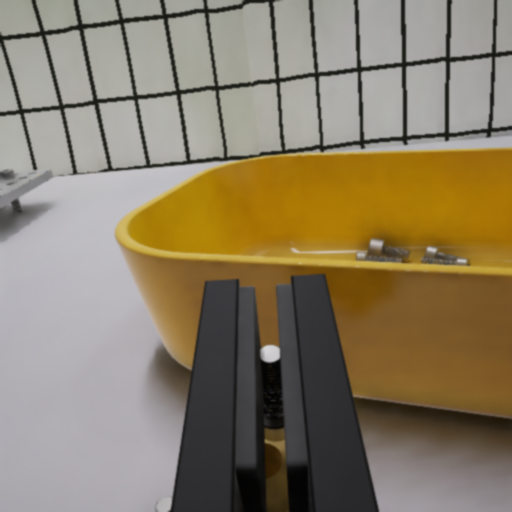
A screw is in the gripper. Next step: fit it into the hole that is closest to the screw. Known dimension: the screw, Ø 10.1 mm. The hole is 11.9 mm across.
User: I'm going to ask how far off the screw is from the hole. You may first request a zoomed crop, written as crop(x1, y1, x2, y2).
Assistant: crop(160, 242, 430, 512)
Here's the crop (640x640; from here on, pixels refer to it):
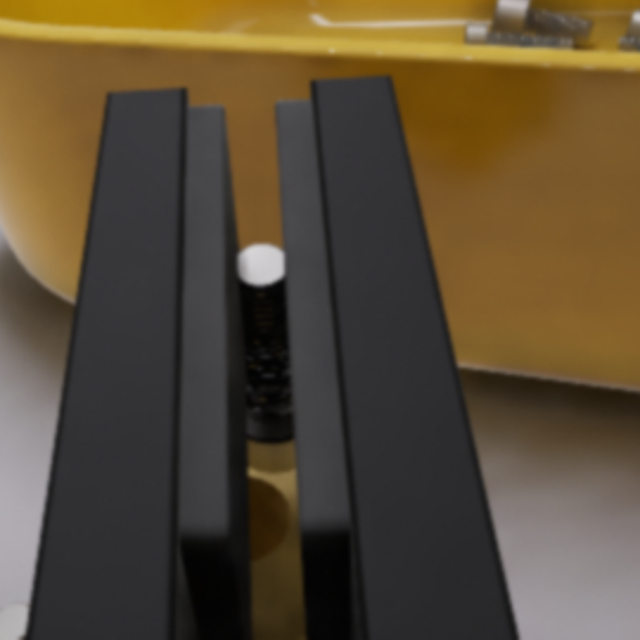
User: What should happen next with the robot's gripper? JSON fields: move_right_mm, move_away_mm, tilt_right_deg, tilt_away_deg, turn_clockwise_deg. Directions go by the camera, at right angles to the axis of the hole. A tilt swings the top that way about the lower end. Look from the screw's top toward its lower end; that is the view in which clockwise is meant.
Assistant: {"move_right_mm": -5.2, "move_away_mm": -1.4, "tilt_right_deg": 0, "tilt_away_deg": 15, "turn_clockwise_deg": 0}
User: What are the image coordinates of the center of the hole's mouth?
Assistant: (234, 518)
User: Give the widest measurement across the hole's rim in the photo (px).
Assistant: 113 px
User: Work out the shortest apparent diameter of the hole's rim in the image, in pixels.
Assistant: 88 px
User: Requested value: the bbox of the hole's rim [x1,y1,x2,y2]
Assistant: [178, 475, 291, 565]
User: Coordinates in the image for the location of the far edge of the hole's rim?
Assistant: (230, 476)
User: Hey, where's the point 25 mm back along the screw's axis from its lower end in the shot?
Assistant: (261, 271)
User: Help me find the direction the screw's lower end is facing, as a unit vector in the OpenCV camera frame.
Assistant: [0.07, 0.79, 0.61]
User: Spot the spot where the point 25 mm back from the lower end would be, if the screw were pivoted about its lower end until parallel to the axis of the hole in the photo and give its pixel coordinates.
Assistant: (253, 226)
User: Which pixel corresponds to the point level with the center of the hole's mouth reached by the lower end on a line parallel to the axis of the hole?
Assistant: (281, 502)
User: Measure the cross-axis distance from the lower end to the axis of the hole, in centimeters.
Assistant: 0.53 cm
